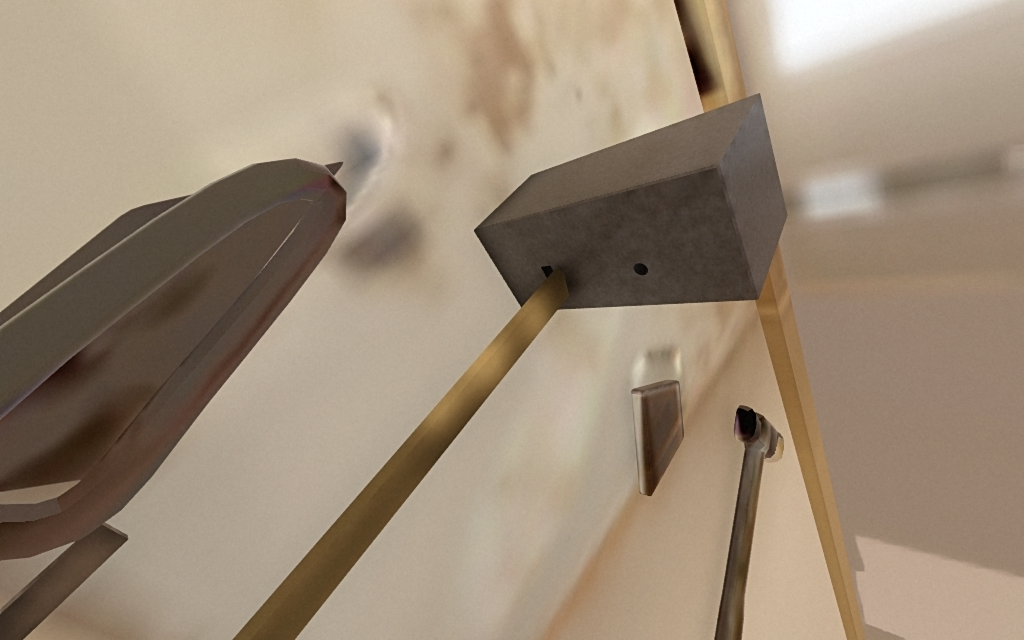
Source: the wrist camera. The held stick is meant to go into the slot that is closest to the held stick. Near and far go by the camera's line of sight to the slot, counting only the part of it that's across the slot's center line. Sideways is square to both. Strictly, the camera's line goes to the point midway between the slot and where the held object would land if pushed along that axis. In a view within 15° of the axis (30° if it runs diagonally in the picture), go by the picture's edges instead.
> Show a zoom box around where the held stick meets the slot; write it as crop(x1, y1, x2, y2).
crop(510, 240, 620, 350)
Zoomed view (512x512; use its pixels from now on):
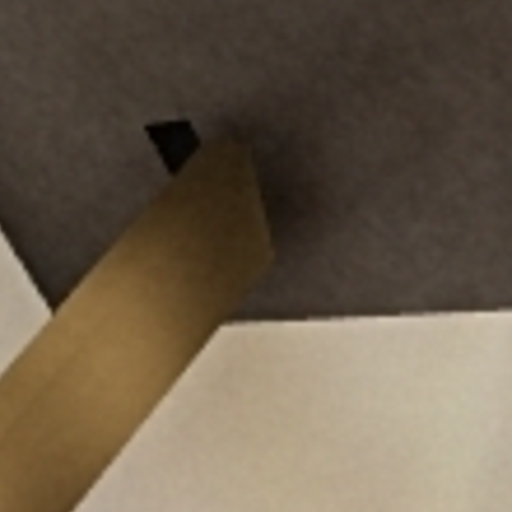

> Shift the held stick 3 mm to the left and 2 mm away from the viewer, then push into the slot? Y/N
No. Tilt the held stick's back end 2 degrees to the right, pivoting on its leading end. Twist it 16 degrees anticlockwise, as seen from its back end. Then make that move, and slide it straight in.
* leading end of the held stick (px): (241, 199)
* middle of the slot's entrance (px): (199, 183)
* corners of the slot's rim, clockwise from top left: (142, 125), (187, 118), (254, 240), (209, 244)
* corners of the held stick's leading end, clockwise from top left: (207, 137), (248, 144), (275, 258), (235, 250)
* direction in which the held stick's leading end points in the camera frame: [0.56, -0.64, 0.53]

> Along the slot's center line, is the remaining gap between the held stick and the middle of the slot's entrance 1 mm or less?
yes
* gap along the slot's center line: 0 mm
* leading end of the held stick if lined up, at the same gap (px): (196, 187)
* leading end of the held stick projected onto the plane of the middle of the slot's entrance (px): (244, 195)
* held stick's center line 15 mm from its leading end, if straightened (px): (123, 355)
